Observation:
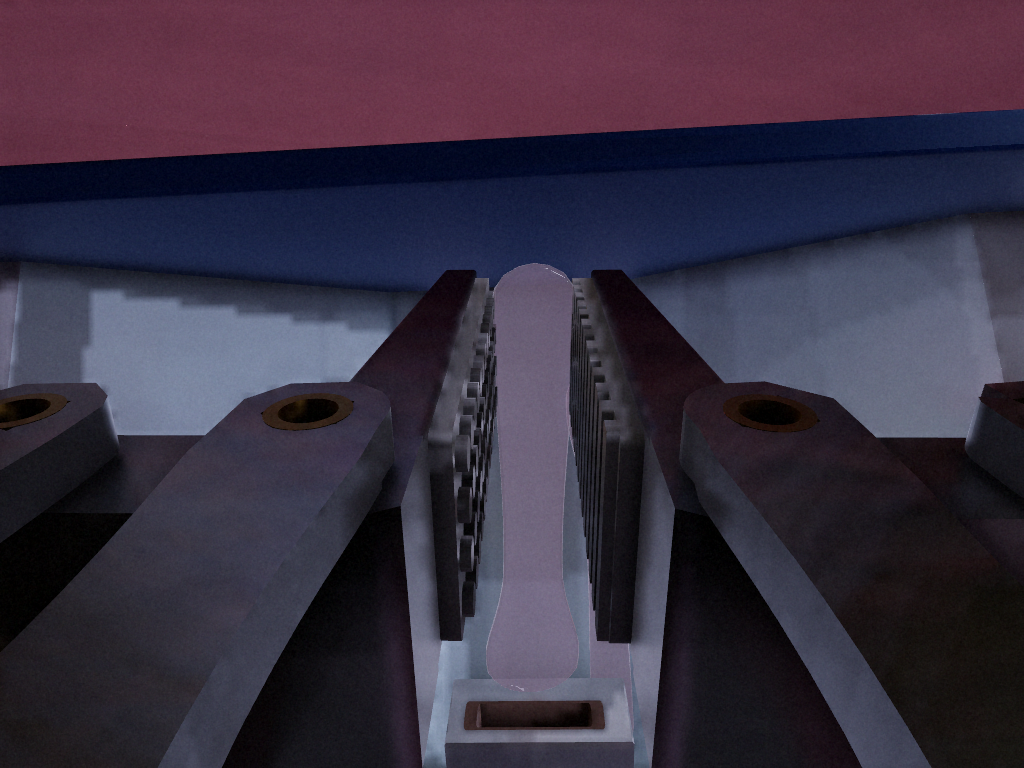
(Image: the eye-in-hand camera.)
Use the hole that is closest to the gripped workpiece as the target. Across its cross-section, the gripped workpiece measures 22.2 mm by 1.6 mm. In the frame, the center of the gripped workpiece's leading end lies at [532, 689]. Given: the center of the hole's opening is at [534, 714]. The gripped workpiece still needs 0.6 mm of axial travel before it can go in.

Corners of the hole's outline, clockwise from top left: [478, 703], [590, 702], [592, 726], [475, 727]
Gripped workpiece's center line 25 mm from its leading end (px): [532, 636]
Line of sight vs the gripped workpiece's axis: 27°
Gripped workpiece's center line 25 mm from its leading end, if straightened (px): [529, 608]
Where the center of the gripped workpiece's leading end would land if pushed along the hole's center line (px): [532, 691]
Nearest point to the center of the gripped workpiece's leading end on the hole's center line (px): [534, 713]
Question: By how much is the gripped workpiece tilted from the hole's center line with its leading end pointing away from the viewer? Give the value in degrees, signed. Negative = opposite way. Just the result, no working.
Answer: 19
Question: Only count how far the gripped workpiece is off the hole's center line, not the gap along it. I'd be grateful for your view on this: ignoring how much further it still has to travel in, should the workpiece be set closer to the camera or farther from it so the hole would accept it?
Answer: closer
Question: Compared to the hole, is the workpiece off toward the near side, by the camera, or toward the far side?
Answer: Toward the far side, 7.5 mm.
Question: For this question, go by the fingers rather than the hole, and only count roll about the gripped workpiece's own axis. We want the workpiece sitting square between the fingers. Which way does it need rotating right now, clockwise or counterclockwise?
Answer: It needs rotating clockwise, by 4°.
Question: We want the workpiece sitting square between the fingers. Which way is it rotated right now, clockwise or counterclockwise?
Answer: Right now it's rotated counterclockwise, by 4°.
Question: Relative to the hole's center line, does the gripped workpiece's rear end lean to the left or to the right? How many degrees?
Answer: 1° right
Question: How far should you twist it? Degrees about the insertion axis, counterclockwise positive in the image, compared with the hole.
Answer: -4
